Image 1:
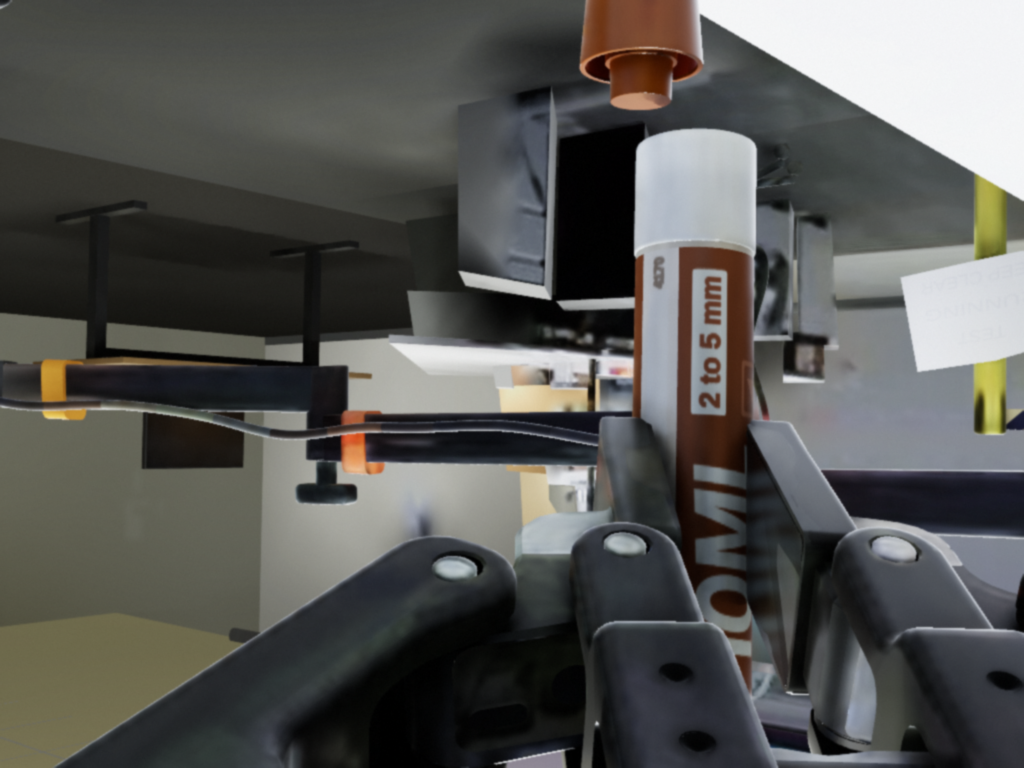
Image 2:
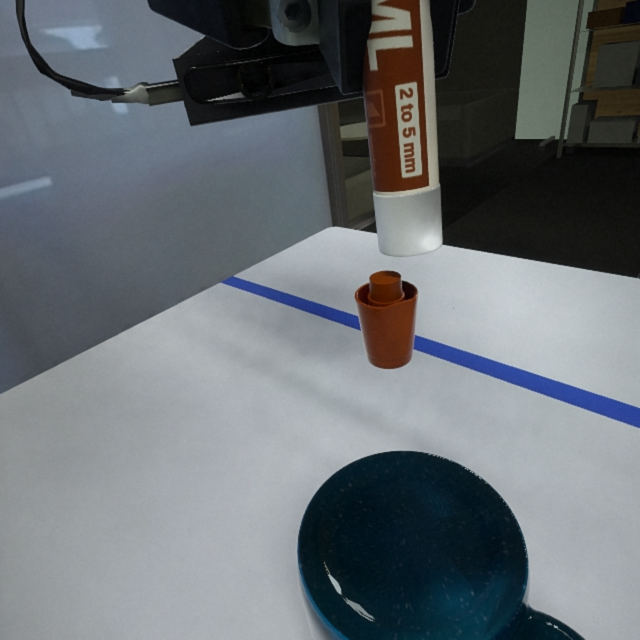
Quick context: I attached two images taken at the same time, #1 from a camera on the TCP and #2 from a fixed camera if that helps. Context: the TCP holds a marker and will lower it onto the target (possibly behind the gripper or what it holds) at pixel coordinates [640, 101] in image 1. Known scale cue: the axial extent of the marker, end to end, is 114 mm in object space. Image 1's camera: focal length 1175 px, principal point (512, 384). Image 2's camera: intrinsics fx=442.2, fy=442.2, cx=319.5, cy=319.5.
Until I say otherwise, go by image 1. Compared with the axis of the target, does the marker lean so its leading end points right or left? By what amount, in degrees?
0°
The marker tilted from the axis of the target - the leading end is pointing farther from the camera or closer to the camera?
Farther
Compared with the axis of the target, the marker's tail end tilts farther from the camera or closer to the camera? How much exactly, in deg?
6° closer
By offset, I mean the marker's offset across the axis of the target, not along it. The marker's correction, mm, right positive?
-8.3 mm
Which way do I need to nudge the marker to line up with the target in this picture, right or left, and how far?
Left, 8.3 mm
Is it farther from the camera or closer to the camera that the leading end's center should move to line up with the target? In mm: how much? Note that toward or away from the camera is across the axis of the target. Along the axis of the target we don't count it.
0.2 mm farther
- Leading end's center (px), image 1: (695, 148)
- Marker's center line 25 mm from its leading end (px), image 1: (693, 311)
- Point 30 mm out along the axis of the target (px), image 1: (639, 298)
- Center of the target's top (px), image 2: (385, 277)
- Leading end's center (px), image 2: (410, 246)
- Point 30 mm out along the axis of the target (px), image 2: (379, 171)
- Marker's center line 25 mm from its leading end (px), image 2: (403, 154)
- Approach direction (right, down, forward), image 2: [0.12, 0.85, 0.51]
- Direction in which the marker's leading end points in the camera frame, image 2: [0.16, 0.89, 0.43]
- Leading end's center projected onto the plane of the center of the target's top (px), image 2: (410, 270)
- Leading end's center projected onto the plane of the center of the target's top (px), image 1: (696, 100)
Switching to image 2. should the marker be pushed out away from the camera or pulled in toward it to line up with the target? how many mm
pulled in toward the camera, 3.6 mm
